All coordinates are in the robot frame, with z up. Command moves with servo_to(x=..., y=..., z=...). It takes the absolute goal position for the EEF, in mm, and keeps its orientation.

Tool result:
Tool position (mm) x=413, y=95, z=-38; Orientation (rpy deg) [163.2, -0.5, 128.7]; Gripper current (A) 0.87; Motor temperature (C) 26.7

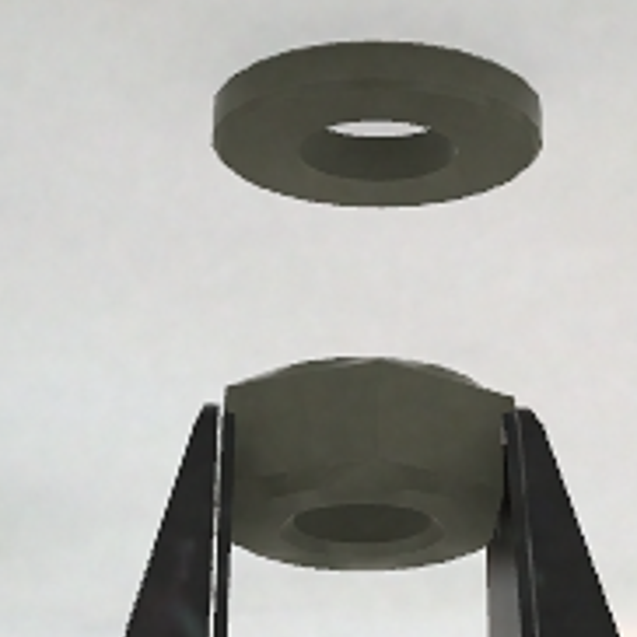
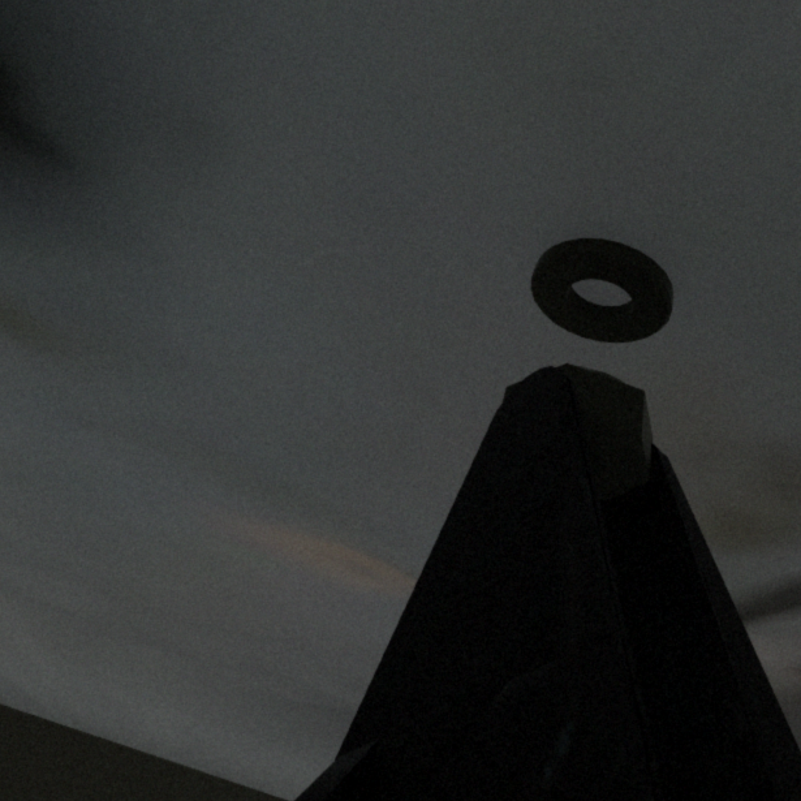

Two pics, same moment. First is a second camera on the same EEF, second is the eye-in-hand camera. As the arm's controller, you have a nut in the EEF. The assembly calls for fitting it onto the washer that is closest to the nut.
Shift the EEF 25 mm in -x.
servo_to(x=388, y=95, z=-38)
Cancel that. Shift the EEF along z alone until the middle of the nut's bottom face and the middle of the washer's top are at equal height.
servo_to(x=413, y=95, z=-52)
